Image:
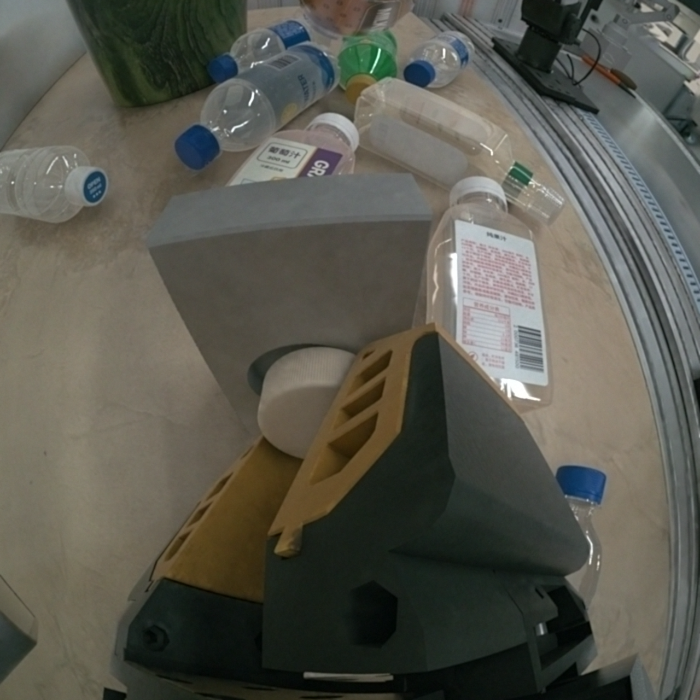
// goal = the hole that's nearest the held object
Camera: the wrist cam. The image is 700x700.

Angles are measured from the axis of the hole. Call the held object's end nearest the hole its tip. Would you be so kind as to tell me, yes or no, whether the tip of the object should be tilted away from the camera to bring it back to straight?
No

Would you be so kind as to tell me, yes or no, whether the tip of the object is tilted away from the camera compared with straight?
Yes

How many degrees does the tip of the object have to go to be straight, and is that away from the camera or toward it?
13°, toward the camera

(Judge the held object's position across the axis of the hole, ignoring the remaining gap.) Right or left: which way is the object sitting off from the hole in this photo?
right

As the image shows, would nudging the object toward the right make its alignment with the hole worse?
Yes

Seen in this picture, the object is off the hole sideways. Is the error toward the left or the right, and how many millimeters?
Toward the right, 4.8 mm

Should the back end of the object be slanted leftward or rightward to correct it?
It should be slanted rightward.
